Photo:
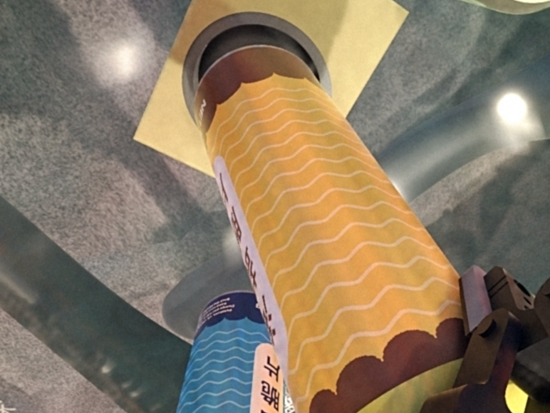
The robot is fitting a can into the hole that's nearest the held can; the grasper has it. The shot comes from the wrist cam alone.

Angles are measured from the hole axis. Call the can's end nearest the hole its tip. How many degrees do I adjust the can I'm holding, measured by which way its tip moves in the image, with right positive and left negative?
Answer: 16°
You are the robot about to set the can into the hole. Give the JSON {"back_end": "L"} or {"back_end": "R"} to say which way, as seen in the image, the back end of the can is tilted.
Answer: {"back_end": "R"}
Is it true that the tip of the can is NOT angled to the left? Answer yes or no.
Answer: no
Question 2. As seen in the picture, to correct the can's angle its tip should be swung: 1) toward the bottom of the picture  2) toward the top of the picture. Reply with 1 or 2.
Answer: 1
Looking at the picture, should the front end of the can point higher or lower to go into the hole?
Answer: lower
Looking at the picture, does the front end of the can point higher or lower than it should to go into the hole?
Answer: higher
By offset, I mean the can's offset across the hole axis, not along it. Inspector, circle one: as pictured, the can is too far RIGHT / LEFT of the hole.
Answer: Right
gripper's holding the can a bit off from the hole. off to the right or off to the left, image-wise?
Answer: to the right
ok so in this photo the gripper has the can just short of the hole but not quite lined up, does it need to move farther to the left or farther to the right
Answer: farther to the left
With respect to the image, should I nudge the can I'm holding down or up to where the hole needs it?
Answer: up
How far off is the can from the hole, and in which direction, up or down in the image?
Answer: 3.6 mm down
